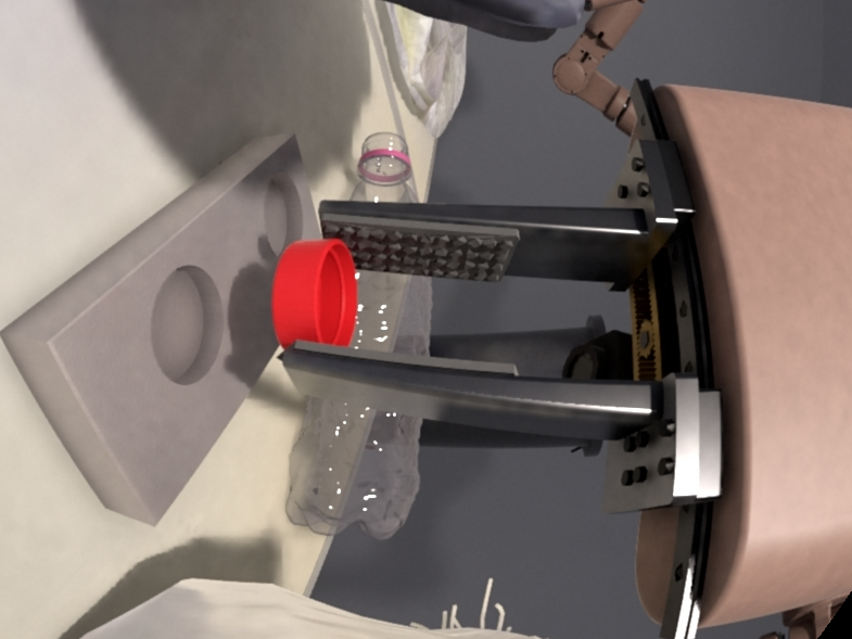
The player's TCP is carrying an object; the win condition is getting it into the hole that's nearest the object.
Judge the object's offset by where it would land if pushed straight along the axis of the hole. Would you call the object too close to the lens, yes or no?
No

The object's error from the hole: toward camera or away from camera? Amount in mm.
Away from camera, 13.8 mm.

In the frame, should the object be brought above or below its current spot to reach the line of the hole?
Below
